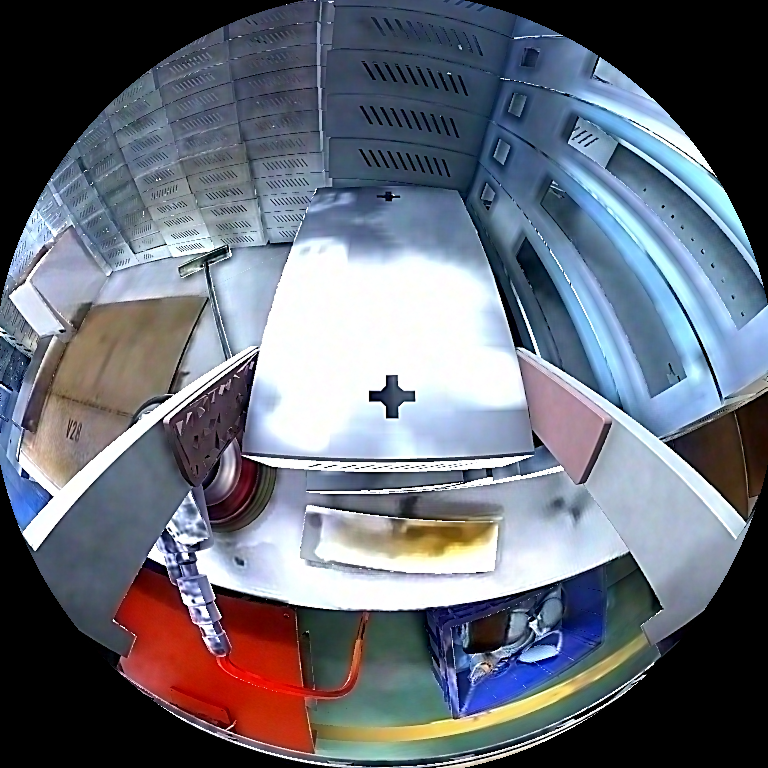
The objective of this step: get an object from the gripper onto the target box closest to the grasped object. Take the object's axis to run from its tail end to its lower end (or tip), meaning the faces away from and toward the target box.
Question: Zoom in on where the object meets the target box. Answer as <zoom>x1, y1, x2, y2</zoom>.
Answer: <zoom>130, 180, 570, 620</zoom>
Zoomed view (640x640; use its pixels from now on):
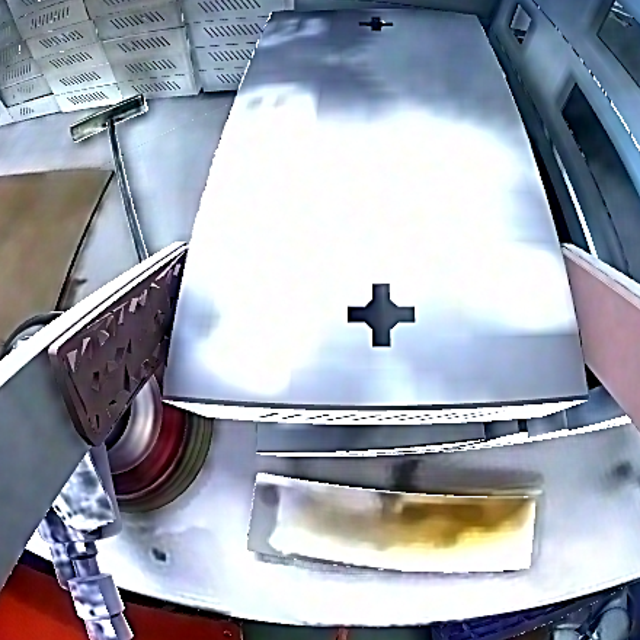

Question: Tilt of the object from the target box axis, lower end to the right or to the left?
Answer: right

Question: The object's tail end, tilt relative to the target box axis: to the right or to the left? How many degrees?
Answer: left, 5°

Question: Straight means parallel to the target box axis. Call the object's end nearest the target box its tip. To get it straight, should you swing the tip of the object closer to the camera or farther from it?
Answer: closer

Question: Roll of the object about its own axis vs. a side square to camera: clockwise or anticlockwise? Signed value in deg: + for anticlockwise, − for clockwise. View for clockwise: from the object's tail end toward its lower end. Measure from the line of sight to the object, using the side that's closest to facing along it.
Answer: 1

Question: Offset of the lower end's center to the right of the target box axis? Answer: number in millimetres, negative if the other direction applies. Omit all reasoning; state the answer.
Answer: -0.7

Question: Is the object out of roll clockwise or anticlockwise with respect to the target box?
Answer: clockwise

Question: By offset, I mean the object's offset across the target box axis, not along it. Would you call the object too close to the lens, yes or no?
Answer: No

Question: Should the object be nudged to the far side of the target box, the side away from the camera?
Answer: No

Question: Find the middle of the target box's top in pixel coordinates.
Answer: [362, 263]

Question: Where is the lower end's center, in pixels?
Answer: [374, 176]

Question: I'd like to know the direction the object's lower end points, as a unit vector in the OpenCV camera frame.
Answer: [0.00, 0.41, 0.91]

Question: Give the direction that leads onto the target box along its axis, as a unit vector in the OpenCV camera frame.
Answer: [-0.09, 0.42, 0.90]

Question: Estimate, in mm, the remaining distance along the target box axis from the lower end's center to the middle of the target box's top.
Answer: 52.9 mm

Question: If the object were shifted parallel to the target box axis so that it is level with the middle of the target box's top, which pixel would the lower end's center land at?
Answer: [362, 254]
